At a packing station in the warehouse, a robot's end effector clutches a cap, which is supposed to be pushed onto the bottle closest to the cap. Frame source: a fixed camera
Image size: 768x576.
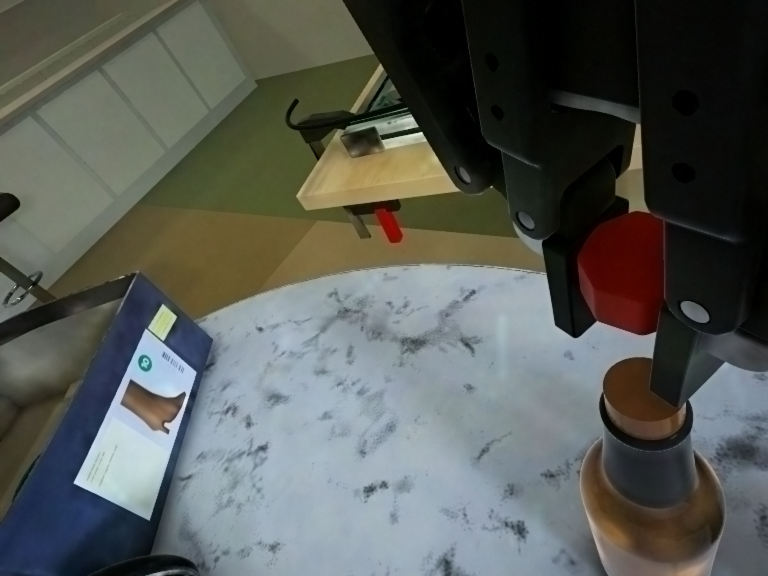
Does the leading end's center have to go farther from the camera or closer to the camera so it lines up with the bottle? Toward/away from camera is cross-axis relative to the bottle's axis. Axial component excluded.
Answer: closer

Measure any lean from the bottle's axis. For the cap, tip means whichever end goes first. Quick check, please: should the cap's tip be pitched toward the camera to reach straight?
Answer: Yes

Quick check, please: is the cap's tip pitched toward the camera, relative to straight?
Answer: No
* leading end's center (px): [639, 288]
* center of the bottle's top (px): [642, 387]
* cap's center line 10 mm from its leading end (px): [638, 262]
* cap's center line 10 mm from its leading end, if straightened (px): [637, 257]
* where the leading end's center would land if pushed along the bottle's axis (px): [642, 374]
